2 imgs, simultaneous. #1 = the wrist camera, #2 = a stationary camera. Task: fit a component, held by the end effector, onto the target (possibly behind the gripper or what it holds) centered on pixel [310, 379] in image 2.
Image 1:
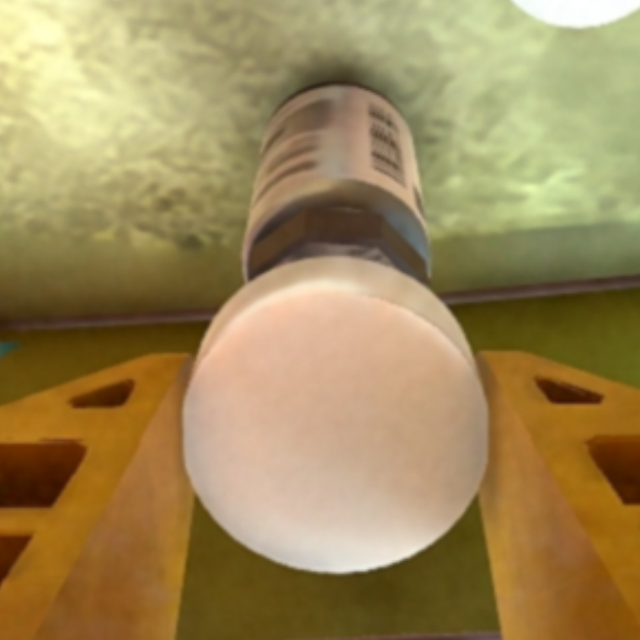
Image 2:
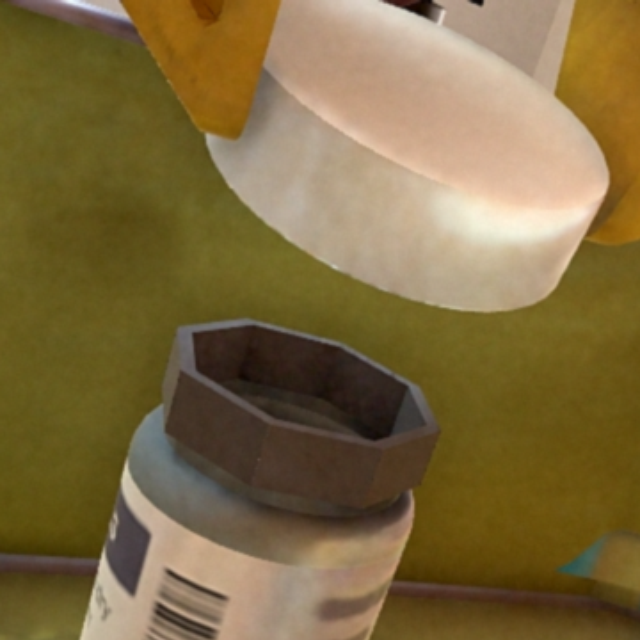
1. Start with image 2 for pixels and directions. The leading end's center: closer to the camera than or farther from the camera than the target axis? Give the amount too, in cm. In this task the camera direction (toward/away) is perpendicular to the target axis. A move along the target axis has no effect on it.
Closer, 0.54 cm

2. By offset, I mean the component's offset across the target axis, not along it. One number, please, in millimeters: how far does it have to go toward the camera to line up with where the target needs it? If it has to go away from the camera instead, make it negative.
-5.4 mm

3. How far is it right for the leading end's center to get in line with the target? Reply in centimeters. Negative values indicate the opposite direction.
-0.18

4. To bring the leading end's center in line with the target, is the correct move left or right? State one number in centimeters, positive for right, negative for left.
-0.18

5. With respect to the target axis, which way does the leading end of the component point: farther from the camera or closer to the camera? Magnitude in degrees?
Farther, 14°

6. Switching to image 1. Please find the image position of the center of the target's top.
(335, 310)

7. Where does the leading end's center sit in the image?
(334, 387)

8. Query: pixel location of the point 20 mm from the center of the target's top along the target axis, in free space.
(334, 417)

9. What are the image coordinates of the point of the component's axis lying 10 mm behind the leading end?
(334, 437)

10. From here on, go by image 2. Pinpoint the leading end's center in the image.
(391, 197)

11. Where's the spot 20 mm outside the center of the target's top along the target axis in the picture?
(372, 187)

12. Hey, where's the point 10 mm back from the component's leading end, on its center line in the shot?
(434, 95)

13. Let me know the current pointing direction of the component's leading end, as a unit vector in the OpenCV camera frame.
[-0.43, 0.69, 0.58]

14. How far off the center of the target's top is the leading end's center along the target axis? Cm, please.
2.08 cm

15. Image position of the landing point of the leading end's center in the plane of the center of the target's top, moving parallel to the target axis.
(322, 404)

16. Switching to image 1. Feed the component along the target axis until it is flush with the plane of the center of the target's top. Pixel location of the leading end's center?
(336, 278)

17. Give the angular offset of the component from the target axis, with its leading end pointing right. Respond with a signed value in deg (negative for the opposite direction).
0
